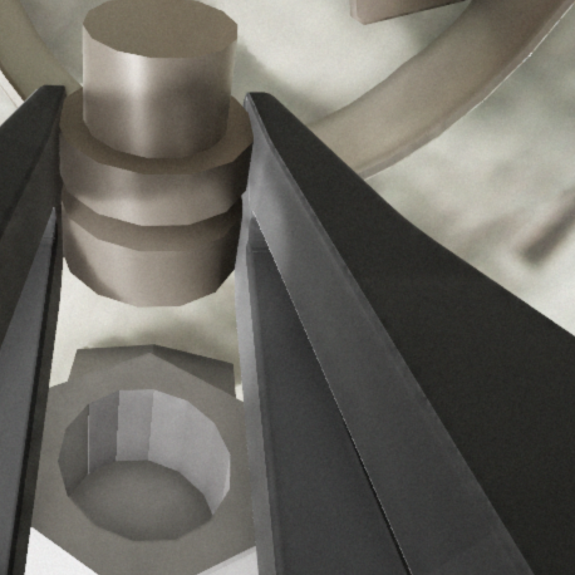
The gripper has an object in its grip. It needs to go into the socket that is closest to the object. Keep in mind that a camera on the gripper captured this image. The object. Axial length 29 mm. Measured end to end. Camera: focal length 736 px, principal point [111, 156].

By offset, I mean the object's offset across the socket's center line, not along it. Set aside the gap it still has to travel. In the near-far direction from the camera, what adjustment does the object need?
Move it nearer the camera.

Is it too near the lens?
No

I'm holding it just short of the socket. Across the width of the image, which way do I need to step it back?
To the right.

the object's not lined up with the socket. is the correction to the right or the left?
to the right

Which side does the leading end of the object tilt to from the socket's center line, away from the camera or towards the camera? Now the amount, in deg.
2° away

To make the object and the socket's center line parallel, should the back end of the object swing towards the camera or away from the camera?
away
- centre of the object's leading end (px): [148, 244]
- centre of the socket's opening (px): [144, 457]
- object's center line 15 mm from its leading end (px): [155, 142]
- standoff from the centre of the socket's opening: 34 mm
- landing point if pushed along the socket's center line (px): [135, 426]
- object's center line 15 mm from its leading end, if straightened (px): [155, 140]
